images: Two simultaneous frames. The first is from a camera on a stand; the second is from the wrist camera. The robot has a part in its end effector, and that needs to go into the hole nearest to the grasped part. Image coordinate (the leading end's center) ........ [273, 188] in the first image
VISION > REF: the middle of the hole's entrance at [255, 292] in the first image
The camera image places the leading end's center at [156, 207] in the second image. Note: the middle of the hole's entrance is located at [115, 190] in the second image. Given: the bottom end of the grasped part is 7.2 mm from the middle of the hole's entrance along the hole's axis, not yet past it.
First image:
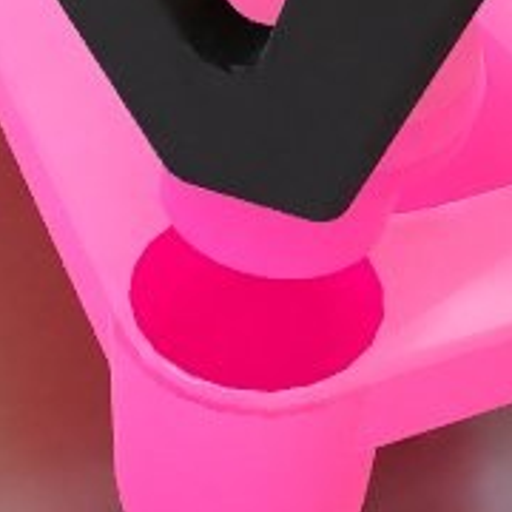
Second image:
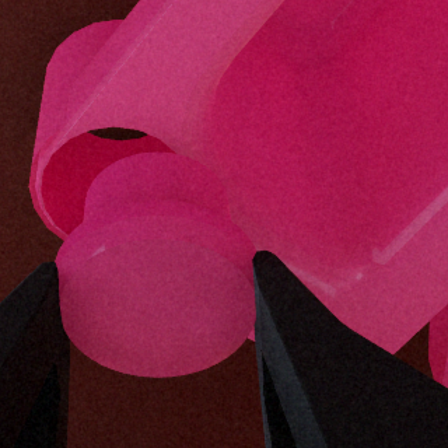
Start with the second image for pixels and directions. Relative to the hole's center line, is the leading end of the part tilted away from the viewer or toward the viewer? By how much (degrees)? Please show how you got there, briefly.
If it were straight, the part would be seen about 38° from end-on
It's seen about 44° from end-on
Its back end leans 44 - 38 = 6° away from the viewer, so its leading end points toward the viewer
Final answer: Toward, 6°

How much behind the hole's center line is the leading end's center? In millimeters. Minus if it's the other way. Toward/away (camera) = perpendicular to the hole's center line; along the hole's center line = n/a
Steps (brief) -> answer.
The second image: leading end at [156, 207], hole at [115, 190]
The first image: leading end at [273, 188], hole at [255, 292]
Let g be the gap along the axis, d the offset away from the second image's camera, and s the offset to the right in the second image
s ≈ 6.5 mm
In the second image it looks 2.4 mm out along the axis: 0.6 g + 0.8 d - 0.02 s = 2.4
In the first image it looks 9.9 mm out along the axis: 0.67 g - 0.34 d + 0.66 s = 9.9
Solving: g = 7.2 mm, d = -2.3 mm
Final answer: -2.3

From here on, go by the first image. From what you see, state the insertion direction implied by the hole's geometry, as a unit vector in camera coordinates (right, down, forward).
[0.04, 0.69, 0.72]

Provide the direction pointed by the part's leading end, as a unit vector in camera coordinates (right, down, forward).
[-0.03, 0.65, 0.76]

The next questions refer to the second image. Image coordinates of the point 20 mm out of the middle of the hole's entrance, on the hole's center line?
[112, 277]

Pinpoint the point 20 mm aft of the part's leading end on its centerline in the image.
[158, 311]

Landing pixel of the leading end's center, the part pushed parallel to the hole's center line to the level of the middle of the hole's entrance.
[156, 178]

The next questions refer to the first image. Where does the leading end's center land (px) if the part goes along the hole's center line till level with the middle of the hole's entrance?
[268, 242]
